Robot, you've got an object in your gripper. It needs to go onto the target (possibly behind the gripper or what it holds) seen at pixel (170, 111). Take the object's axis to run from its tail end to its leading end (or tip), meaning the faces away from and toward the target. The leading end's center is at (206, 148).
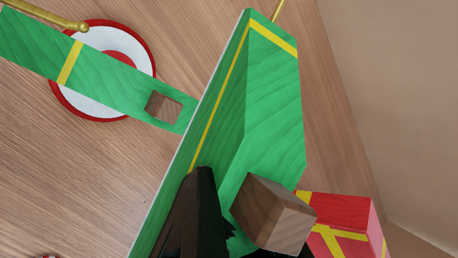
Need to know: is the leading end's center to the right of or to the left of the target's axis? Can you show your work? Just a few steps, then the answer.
Leading end at (206, 148), target at (170, 111)
Gap along the axis ≈ 37.6 mm
Pushed straight on, it lands at (175, 127)
Its miss has a component of 4.0 px to the right
Scale that way ≈ 1.66 px/mm
Offset = 4.0 / 1.66 = 2.4 mm
Final answer: Right
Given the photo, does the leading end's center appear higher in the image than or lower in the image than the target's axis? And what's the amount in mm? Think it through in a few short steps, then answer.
Leading end at (206, 148), target at (170, 111)
Gap along the axis ≈ 37.6 mm
Pushed straight on, it lands at (175, 127)
Its miss has a component of 16.5 px toward the bottom of the picture
Scale that way ≈ 1.66 px/mm
Offset = 16.5 / 1.66 = 9.9 mm
Final answer: 9.9 mm lower
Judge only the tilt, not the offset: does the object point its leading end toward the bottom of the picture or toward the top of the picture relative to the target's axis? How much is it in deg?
3 degrees down
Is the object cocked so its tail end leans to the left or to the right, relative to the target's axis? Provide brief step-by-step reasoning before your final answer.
Leading end at (206, 148)
50 mm back along its center line: (255, 196)
If it were straight, that would be at (277, 198)
The difference has a component of 22.0 px to the left
At about 2.52 px/mm, that's 22.0 / 2.52 = 8.7 mm
Its tail end leans asin(8.7 / 50) = 10° that way, so its leading end points to the right
Final answer: Left
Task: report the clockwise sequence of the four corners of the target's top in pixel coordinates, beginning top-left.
(165, 96), (184, 105), (175, 125), (155, 117)
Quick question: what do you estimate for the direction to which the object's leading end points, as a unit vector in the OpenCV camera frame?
[-0.38, -0.25, 0.89]
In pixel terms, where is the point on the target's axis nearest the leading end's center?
(201, 130)
